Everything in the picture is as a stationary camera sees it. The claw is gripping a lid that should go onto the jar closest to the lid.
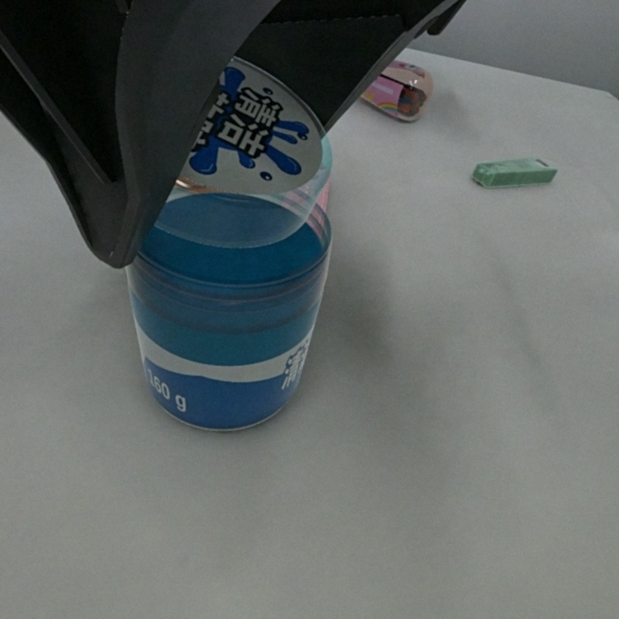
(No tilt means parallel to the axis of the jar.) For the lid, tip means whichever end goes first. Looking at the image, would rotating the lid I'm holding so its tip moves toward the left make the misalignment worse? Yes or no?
Yes
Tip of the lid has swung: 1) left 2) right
1
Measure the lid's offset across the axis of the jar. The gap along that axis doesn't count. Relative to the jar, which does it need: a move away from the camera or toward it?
toward
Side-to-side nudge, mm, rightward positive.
6.7 mm
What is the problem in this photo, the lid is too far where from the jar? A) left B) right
A
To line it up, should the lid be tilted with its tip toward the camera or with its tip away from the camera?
Tilt it 12° with its tip toward the camera.
